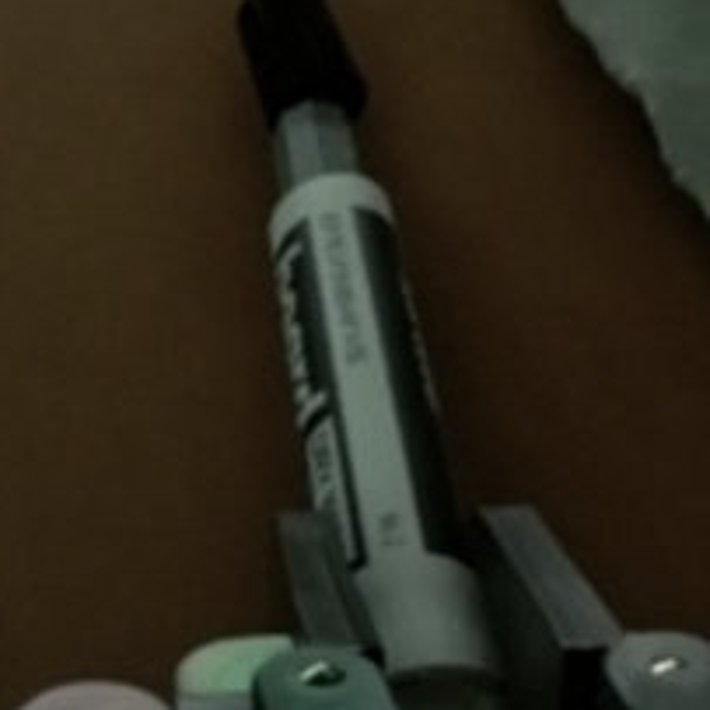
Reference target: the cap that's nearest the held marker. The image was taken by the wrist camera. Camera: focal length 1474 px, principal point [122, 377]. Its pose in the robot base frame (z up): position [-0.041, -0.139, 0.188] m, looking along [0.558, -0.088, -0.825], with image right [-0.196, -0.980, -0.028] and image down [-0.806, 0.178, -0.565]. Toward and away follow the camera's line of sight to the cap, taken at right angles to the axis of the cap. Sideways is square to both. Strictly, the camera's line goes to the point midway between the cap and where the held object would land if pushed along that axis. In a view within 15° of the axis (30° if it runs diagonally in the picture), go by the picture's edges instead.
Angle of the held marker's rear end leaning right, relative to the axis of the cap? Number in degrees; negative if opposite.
-5
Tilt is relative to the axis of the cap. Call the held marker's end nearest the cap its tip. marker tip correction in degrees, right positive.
-5
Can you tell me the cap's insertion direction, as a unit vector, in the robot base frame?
[1.00, 0.00, 0.00]
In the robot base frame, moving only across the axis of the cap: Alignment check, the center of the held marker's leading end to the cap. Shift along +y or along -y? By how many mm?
-y, 1.7 mm
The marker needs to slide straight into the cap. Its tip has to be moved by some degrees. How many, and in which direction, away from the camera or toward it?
16 degrees, toward the camera.
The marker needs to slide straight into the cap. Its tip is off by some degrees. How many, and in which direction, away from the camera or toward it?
16 degrees, away from the camera.
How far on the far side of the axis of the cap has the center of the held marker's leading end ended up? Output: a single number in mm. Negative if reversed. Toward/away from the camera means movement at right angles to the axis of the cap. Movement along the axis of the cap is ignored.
1.2
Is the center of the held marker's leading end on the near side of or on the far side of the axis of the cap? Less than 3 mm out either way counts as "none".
none
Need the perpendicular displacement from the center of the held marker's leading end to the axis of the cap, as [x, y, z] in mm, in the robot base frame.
[0.0, -1.7, 1.9]
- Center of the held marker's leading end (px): [313, 134]
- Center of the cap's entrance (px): [317, 109]
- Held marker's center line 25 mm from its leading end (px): [330, 222]
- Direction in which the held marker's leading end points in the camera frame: [-0.01, -0.66, 0.75]
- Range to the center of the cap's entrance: 25.2 cm
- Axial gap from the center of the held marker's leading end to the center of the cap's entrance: 3.7 mm
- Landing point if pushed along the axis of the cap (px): [307, 118]
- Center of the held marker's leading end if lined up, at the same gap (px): [323, 124]
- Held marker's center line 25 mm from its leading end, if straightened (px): [356, 247]
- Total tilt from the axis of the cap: 17°
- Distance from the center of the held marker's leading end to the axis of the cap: 2.5 mm
